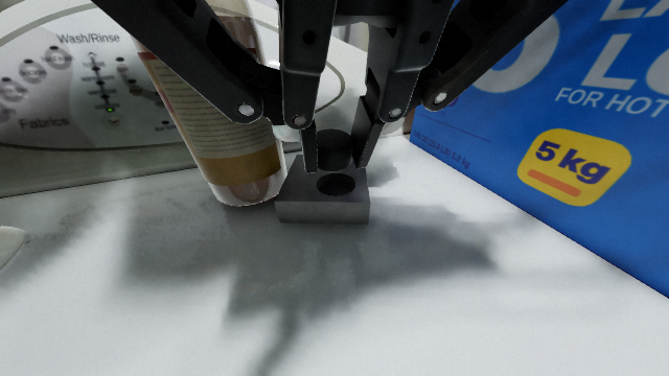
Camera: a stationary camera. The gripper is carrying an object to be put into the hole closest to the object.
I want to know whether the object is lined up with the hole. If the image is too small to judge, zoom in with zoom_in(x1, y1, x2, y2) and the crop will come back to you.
zoom_in(290, 100, 410, 220)
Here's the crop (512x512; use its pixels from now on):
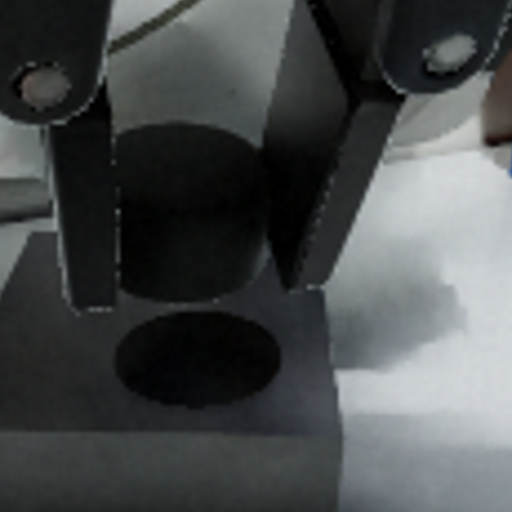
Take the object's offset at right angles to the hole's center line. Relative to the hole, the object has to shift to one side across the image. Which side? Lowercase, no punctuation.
right
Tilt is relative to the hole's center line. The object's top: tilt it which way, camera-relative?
Away from the camera.
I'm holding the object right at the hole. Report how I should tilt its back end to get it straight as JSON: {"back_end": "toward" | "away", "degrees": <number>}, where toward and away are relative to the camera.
{"back_end": "away", "degrees": 9}
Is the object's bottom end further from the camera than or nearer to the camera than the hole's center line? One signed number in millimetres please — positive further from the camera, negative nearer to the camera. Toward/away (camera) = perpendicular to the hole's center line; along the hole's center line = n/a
-1.1
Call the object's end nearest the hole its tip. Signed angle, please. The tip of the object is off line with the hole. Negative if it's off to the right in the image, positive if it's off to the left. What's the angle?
3°
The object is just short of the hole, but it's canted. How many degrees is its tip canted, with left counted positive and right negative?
+3°
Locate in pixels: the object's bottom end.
(177, 246)
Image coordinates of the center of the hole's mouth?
(197, 355)
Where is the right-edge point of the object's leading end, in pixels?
(267, 247)
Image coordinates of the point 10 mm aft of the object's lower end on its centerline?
(178, 193)
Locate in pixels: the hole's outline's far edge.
(195, 310)
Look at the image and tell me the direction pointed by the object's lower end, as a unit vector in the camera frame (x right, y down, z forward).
[-0.03, 0.71, 0.71]
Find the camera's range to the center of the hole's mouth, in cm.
14.7 cm
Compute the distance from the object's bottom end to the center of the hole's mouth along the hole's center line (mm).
22.1
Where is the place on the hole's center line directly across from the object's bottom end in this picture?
(193, 243)
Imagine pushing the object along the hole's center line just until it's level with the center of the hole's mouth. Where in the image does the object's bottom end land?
(183, 359)
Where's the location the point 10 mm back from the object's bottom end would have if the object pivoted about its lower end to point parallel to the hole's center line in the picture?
(175, 188)
